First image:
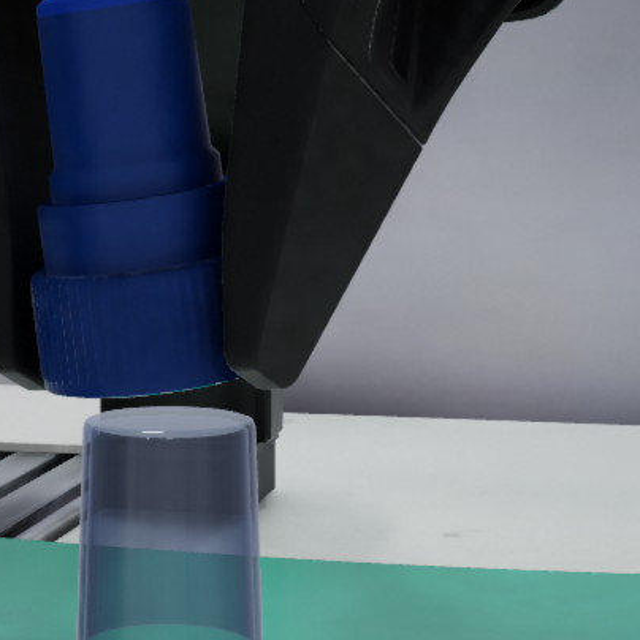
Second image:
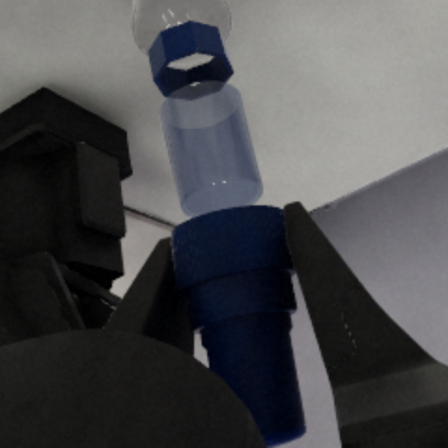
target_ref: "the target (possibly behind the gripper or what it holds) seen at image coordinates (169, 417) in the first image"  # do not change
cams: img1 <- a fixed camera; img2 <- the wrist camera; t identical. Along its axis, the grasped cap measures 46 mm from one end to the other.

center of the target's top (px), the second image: [223, 201]
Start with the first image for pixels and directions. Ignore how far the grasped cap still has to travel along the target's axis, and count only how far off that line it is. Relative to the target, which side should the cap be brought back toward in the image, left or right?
Right
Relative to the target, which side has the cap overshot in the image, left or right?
Left
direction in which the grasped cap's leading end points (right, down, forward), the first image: [0.14, 0.97, 0.18]
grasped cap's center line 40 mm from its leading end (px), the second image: [260, 415]
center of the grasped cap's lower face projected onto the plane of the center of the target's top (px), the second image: [224, 203]
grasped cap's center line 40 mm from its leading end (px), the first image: [116, 35]
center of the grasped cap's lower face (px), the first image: [161, 373]
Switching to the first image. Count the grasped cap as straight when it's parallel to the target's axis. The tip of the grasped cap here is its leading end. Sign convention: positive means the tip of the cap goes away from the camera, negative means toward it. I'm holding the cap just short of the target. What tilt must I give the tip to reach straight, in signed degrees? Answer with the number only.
-3
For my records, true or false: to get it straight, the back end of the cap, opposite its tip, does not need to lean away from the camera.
False
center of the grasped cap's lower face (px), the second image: [229, 224]
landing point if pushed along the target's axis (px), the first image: [161, 419]
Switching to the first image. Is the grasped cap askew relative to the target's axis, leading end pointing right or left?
right
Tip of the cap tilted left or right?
Right
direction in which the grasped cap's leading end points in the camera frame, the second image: [-0.19, -0.85, 0.49]
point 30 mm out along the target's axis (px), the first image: [168, 166]
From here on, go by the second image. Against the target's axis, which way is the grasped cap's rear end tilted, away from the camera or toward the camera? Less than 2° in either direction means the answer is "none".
away
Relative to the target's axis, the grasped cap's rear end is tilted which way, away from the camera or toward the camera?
away
